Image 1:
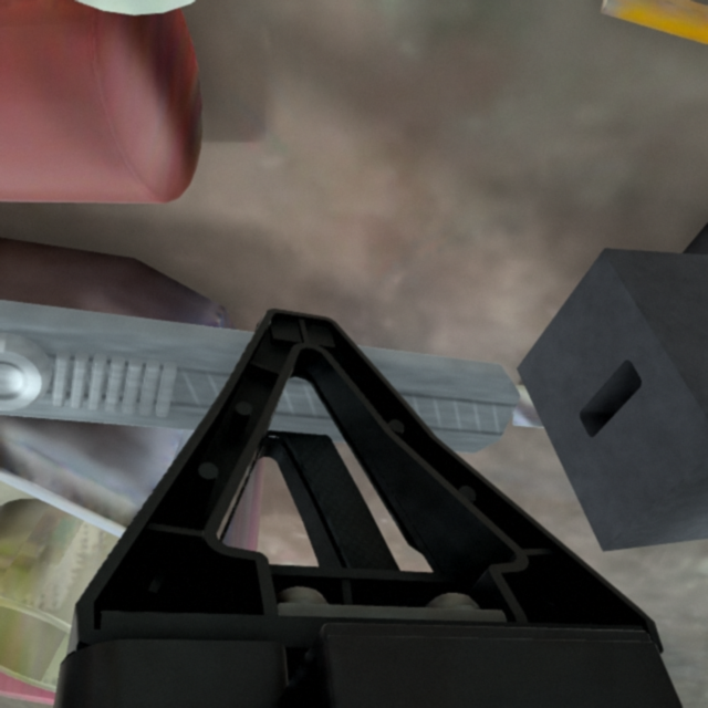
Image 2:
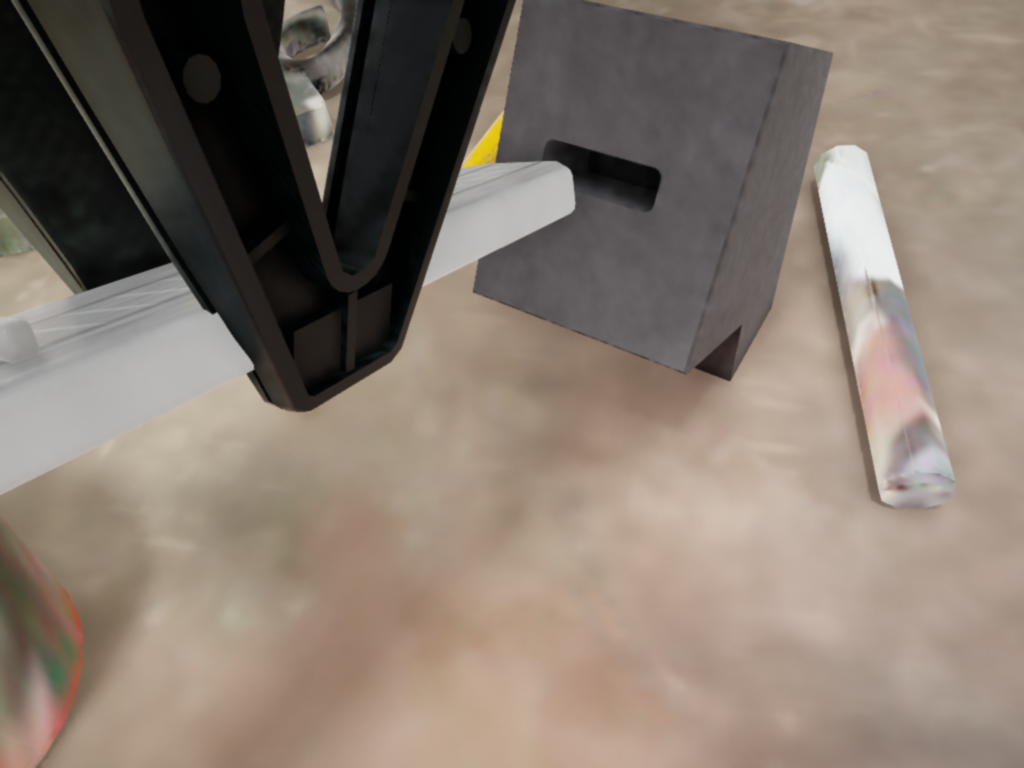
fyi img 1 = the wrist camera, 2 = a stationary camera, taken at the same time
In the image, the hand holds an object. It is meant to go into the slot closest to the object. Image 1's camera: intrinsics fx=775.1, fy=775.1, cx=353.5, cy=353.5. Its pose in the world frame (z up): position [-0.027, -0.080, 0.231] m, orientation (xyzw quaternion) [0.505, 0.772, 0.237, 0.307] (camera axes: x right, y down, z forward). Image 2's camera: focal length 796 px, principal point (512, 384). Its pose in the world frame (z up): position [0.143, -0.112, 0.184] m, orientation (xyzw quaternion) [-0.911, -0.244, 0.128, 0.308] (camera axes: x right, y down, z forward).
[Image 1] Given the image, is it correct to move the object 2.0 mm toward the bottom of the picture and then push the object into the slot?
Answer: No. That move goes the wrong way. Swing the object's tail end 7° toward the bottom of the picture and 3° to the near side, pivoting on its leading end. Roll it 17° clockwise, as seen from its tail end. Shift the object 2.0 mm toward the top of the picture. Then push it straight in.
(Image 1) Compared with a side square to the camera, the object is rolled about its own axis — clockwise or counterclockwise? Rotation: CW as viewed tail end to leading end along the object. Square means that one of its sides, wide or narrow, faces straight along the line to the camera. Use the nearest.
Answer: clockwise
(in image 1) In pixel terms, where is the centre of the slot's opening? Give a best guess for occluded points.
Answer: (608, 399)
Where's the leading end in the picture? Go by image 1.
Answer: (506, 411)
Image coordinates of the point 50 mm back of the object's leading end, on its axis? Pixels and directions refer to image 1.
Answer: (284, 387)
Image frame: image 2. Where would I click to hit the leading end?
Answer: (527, 183)
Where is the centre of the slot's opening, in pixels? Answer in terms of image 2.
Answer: (597, 175)
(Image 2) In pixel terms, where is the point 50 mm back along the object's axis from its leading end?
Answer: (249, 294)
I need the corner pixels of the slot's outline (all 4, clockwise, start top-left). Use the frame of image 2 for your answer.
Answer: (546, 137), (663, 170), (651, 214), (538, 179)
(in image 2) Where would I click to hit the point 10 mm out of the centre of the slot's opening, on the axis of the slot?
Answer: (572, 180)
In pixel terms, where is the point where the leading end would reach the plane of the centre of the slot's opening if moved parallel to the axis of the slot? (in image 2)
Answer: (606, 168)
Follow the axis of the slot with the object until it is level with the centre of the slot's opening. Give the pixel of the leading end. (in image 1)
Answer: (609, 408)
